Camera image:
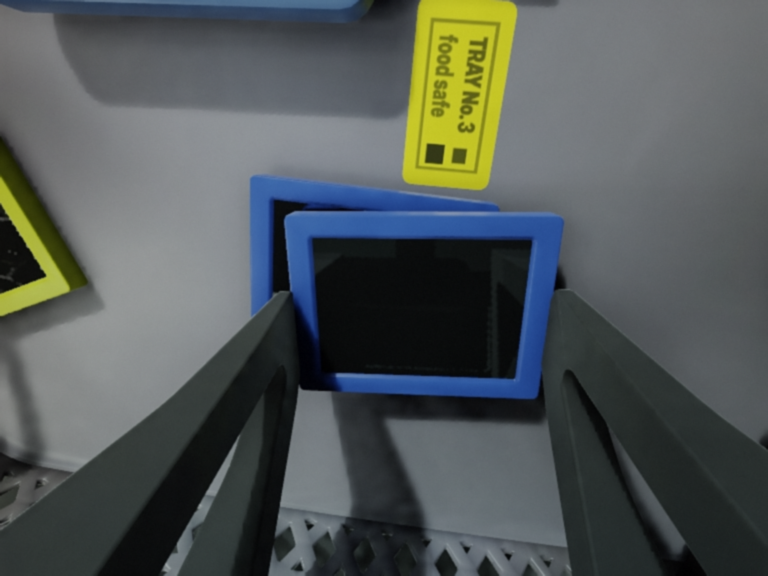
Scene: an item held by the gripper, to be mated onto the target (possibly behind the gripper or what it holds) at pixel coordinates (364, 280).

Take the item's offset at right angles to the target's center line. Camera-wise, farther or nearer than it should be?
Farther
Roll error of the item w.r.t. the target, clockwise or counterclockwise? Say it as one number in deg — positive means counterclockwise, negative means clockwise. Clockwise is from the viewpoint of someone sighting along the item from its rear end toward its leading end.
7
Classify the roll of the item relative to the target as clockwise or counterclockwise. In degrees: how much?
7° counterclockwise
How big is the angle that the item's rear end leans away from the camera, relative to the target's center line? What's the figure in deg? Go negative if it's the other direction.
0
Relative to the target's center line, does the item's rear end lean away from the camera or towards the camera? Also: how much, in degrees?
0°
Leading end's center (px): [417, 302]
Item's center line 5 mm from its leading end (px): [418, 311]
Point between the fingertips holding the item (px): [418, 309]
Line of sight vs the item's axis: 21°
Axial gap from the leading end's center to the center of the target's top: 0.0025 m
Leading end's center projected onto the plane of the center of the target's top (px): [417, 298]
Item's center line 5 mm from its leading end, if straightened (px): [417, 311]
